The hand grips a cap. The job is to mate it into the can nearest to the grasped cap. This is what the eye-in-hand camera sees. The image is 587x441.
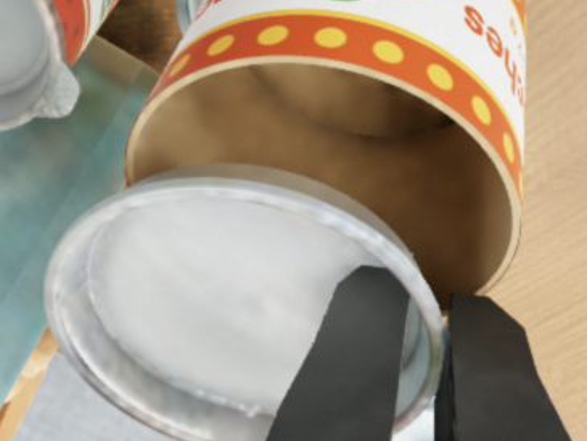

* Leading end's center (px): [255, 298]
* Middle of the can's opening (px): [319, 211]
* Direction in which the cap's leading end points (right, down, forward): [0.10, -0.53, 0.84]
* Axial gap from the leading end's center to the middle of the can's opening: 6.4 mm
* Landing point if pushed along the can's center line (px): [265, 268]
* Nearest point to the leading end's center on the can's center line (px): [311, 242]

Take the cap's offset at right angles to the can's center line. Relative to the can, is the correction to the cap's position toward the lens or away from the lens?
Toward the lens

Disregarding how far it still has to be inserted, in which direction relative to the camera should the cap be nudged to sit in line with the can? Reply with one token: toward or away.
toward

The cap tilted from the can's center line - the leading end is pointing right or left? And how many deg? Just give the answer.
1° left

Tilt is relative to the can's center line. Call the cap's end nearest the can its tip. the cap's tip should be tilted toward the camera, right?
yes

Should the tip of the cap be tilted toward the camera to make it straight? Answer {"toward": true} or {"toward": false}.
{"toward": true}
